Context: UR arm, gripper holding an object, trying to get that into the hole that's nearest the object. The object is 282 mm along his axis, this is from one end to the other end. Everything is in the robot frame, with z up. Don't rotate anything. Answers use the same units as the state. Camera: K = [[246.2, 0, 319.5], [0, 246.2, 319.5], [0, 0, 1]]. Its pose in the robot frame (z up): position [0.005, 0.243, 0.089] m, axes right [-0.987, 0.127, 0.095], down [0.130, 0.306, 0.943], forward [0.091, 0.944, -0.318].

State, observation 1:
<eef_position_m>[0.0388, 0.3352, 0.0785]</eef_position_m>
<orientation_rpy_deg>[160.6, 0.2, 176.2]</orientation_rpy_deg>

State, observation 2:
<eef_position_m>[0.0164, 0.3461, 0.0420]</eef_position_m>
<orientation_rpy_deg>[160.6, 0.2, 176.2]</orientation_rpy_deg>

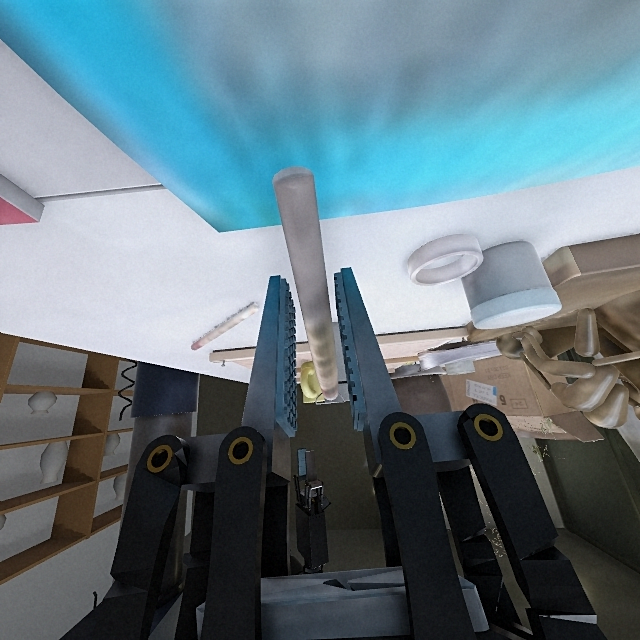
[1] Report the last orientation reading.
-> [160.6, 0.2, 176.2]
